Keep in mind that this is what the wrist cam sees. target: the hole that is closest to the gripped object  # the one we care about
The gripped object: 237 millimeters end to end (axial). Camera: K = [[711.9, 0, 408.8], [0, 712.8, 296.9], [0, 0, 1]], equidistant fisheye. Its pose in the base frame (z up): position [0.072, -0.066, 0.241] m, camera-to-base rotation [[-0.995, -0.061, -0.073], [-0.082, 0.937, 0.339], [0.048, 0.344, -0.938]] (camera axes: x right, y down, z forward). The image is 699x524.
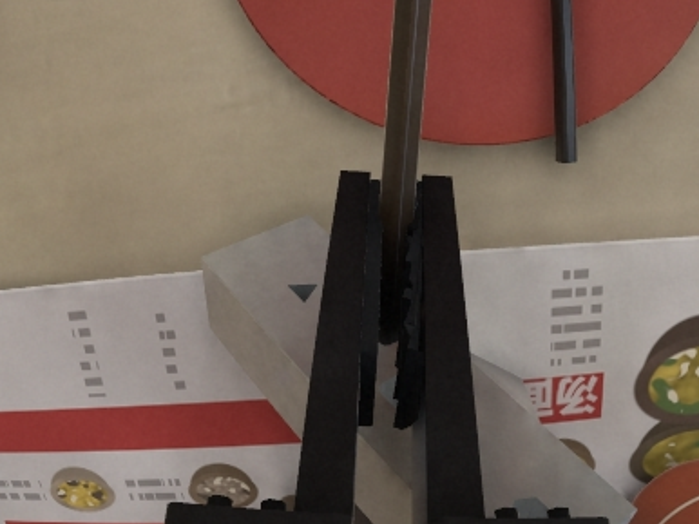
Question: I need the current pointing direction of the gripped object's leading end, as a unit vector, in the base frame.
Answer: [-0.01, 0.97, -0.25]
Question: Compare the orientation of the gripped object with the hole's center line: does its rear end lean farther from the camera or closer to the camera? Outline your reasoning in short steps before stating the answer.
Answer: Leading end at [387, 335]
50 mm back along its center line: [403, 125]
If it were straight, that would be at [407, 141]
The difference has a component of 16.8 px farther from the camera
At about 2.58 px/mm, that's 16.8 / 2.58 = 6.5 mm
Its rear end leans asin(6.5 / 50) = 7° that way, so its leading end points closer to the camera
Answer: farther
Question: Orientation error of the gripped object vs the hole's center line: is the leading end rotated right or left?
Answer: right
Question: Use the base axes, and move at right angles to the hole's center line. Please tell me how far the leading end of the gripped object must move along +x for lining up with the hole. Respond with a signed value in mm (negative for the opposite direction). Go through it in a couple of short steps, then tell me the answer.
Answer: Move right ≈ 5.3 mm, along [-1.00, 0.03, 0.08]
Move farther from the camera ≈ -3.1 mm, along [-0.09, -0.38, -0.92]
x: 5.3 × -1.0 + -3.1 × -0.09 = -5.0 mm
Answer: -5.0
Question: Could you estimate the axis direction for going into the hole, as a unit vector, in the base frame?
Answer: [0.00, 0.93, -0.38]
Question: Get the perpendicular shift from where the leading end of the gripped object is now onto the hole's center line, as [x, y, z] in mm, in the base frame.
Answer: [-5.0, 1.3, 3.2]
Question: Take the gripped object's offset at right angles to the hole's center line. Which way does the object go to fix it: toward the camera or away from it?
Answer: Toward the camera, 3.1 mm.
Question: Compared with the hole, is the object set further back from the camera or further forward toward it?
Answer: Further back
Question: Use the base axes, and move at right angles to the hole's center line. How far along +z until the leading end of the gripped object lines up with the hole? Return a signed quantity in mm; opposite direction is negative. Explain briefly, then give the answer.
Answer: Move right ≈ 5.3 mm, along [-1.00, 0.03, 0.08]
Move farther from the camera ≈ -3.1 mm, along [-0.09, -0.38, -0.92]
z: 5.3 × 0.08 + -3.1 × -0.92 = 3.3 mm
Answer: +3.3
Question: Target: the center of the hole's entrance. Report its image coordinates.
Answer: [403, 391]
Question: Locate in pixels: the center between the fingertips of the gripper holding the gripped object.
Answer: [392, 223]
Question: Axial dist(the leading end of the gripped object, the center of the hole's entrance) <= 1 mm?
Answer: no
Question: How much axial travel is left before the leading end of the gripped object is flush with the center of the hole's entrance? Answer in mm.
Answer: 14.8 mm
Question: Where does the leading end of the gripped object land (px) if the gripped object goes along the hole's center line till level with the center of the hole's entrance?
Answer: [382, 378]
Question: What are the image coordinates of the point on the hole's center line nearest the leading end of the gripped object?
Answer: [409, 348]
